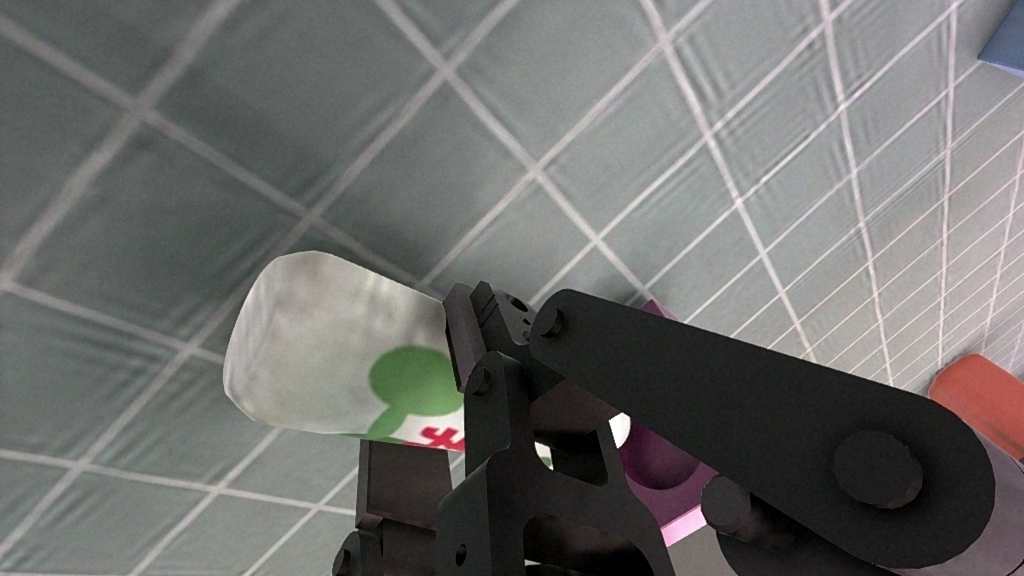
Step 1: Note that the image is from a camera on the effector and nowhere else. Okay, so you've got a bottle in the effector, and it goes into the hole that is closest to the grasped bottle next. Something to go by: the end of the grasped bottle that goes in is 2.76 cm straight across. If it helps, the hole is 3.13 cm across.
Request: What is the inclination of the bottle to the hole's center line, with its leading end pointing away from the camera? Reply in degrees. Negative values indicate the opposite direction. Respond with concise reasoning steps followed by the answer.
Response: If it were straight, the bottle would be seen about 31° from end-on
It's seen about 39° from end-on
Its back end leans 39 - 31 = 8° away from the camera, so its leading end points toward the camera
Final answer: -8

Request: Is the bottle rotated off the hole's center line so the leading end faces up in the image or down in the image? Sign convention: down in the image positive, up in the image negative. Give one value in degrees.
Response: -3

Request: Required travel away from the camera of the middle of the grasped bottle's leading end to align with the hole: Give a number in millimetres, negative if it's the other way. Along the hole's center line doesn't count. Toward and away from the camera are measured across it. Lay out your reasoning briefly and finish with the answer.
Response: Leading end at (610, 425), hole at (656, 439)
Gap along the axis ≈ 7.6 mm
Pushed straight in, it lands at (621, 429)
Its miss has a component of 36.3 px away from the camera
Scale that way ≈ 2.73 px/mm
Offset = 36.3 / 2.73 = 13.3 mm
Final answer: -13.3
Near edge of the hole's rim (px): (701, 456)
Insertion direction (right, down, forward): [0.63, 0.37, 0.68]
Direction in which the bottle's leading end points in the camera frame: [0.74, 0.33, 0.58]
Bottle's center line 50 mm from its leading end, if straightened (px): (518, 389)
